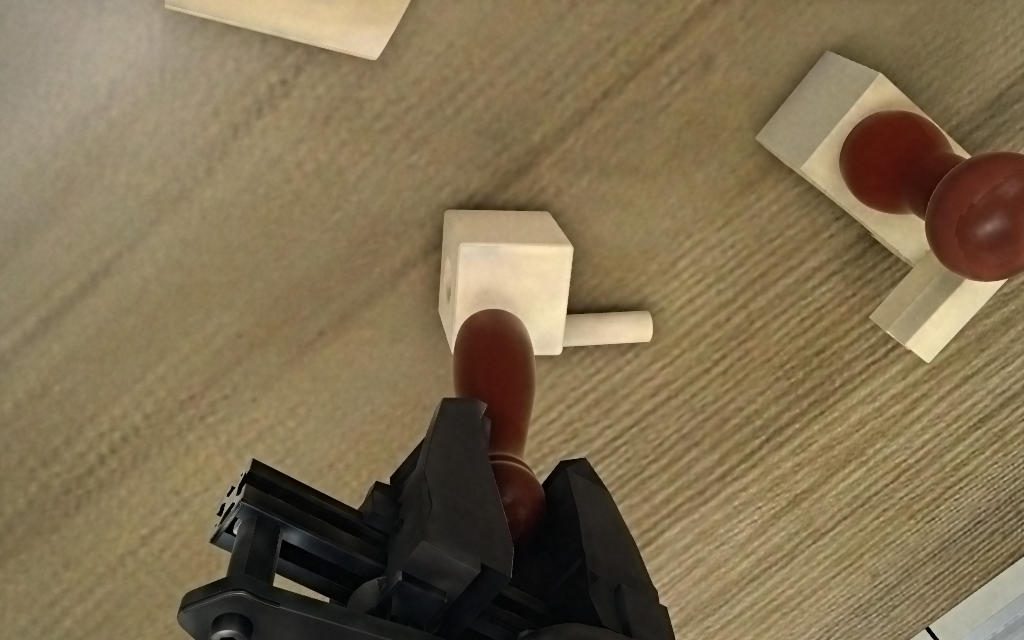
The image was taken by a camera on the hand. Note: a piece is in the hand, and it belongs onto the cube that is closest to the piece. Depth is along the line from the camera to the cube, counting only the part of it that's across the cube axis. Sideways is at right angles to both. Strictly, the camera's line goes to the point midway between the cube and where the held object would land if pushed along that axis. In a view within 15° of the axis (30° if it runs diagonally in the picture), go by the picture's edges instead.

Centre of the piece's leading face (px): (493, 338)
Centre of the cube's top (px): (512, 303)
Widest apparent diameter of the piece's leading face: 73 px
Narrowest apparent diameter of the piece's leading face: 63 px
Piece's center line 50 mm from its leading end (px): (497, 465)
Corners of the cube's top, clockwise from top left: (459, 246), (575, 247), (562, 357), (451, 358)
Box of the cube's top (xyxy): [451, 246, 575, 358]
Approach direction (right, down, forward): [-0.19, -0.42, 0.89]
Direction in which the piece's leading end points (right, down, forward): [-0.03, -0.48, 0.87]
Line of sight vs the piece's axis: 30 degrees
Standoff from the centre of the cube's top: 11 mm
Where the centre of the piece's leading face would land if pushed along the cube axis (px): (485, 319)
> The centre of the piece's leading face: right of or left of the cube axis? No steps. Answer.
Left
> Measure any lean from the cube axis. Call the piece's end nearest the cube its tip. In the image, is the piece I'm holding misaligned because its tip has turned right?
Yes
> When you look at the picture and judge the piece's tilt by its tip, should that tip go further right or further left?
The tip should go further left.
